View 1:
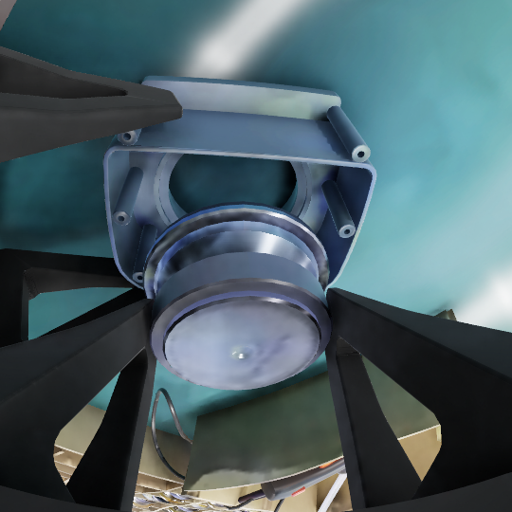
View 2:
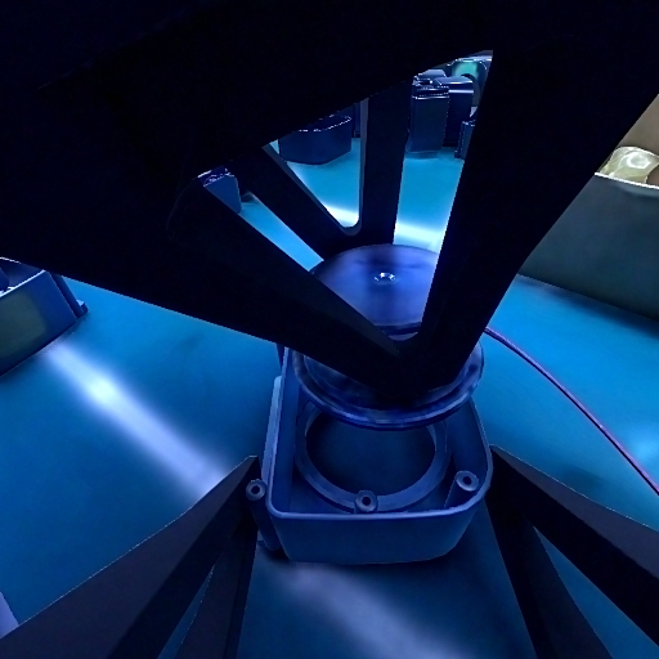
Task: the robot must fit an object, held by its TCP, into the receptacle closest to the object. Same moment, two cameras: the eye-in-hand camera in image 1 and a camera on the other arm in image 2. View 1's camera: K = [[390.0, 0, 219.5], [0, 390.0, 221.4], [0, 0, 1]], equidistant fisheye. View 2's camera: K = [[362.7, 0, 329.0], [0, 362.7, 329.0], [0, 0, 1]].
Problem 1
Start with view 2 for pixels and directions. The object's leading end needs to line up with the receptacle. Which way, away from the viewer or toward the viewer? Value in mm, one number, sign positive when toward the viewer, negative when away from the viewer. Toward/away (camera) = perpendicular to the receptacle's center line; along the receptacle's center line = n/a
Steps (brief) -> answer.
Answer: View 2: leading end at (384, 355), receptacle at (372, 388)
View 1: leading end at (236, 277), receptacle at (235, 237)
Let g be the gap along the axis, d the offset away from view 2's camera, and s the offset to the right in view 2
s ≈ 2.9 mm
In view 2 it looks 9.6 mm out along the axis: 0.65 g + 0.76 d - 0.01 s = 9.6
In view 1 it looks -0.4 mm across the axis (right is positive): 0.96 d - 0.28 s = -0.4
Solving: g = 14.3 mm, d = 0.4 mm
Answer: 0.4

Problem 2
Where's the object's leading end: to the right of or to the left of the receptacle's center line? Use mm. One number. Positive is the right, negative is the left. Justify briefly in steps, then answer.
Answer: Leading end at (384, 355), receptacle at (372, 388)
Gap along the axis ≈ 14.4 mm
Pushed straight in, it lands at (382, 387)
Its miss has a component of 9.3 px to the right
Scale that way ≈ 3.19 px/mm
Offset = 9.3 / 3.19 = 2.9 mm
Answer: 2.9

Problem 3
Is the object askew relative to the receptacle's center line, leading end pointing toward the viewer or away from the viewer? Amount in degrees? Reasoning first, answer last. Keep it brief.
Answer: Leading end at (384, 355)
20 mm back along its center line: (384, 298)
If it were straight, that would be at (388, 299)
The difference has a component of 1.0 px away from the viewer
At about 2.3 px/mm, that's 1.0 / 2.3 = 0.4 mm
Its back end leans asin(0.4 / 20) = 1° that way, so its leading end points toward the viewer
Answer: Toward, 1°
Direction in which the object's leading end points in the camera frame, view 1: [-0.03, -0.58, 0.81]
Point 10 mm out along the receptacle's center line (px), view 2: (373, 366)
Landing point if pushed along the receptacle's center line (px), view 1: (234, 244)

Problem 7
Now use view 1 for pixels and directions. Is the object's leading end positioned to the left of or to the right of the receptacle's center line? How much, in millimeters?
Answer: Left, 0.4 mm
